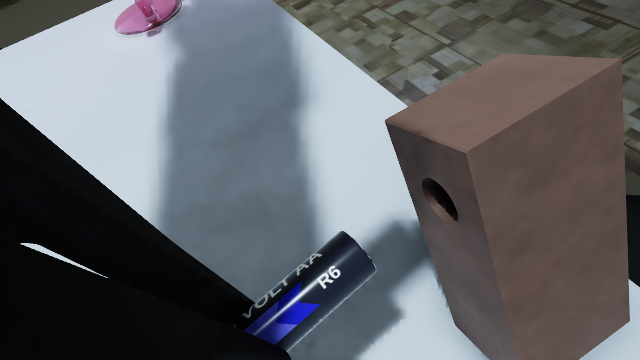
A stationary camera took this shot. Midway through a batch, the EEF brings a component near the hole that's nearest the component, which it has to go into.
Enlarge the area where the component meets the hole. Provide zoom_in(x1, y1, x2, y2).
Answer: zoom_in(180, 0, 540, 360)
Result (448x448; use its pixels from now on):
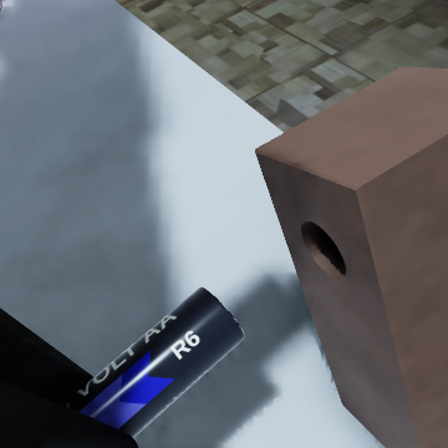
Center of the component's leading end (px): [223, 310]
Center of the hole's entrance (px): [322, 250]
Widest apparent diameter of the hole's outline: 69 px
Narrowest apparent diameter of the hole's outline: 26 px
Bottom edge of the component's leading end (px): [246, 337]
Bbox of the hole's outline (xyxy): [301, 221, 346, 279]
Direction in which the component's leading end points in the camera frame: [0.76, -0.62, 0.18]
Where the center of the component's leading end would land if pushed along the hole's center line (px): [321, 250]
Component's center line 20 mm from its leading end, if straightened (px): [141, 361]
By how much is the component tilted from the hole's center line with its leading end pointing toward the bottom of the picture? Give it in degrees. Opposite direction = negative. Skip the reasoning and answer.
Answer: -9
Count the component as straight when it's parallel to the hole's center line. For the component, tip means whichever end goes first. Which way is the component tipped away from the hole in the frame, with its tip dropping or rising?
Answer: rising
